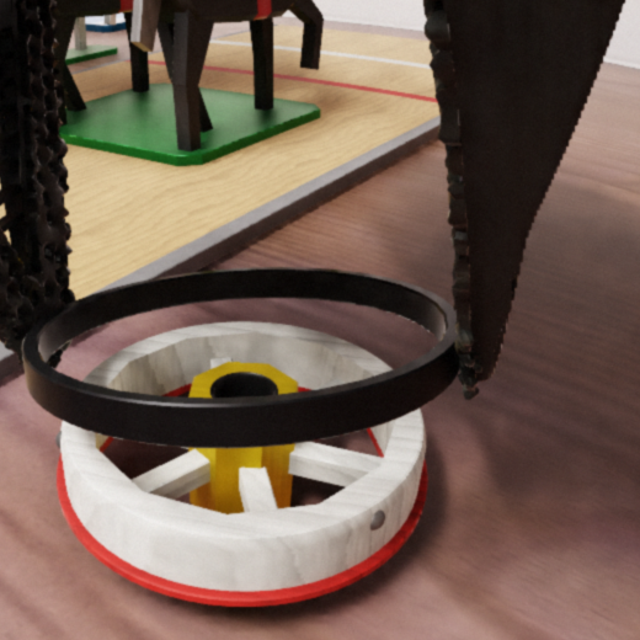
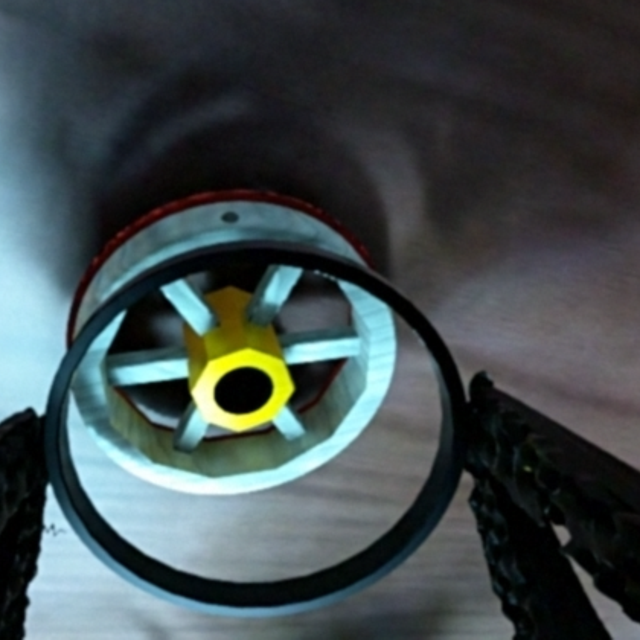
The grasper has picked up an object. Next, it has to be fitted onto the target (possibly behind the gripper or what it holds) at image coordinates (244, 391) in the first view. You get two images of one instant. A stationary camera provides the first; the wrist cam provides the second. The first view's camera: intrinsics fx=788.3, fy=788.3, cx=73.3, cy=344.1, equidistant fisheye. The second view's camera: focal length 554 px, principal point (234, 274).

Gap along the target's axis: 9 mm
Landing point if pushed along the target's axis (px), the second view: (246, 400)
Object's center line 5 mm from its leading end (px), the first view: (241, 323)
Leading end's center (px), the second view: (255, 433)
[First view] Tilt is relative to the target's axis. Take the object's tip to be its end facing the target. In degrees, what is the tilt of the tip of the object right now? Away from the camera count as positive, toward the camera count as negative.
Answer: -12.0°
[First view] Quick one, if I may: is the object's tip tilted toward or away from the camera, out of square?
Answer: Toward
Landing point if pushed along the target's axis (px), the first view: (242, 398)
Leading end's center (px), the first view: (242, 352)
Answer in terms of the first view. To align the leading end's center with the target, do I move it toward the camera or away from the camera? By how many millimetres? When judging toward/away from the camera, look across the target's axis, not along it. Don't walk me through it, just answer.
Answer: Away, 2 mm
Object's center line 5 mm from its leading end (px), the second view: (256, 450)
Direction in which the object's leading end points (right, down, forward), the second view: [-0.02, -0.30, 0.95]
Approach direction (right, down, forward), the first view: [0.11, 0.86, 0.50]
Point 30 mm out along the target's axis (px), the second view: (277, 524)
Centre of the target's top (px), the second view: (244, 392)
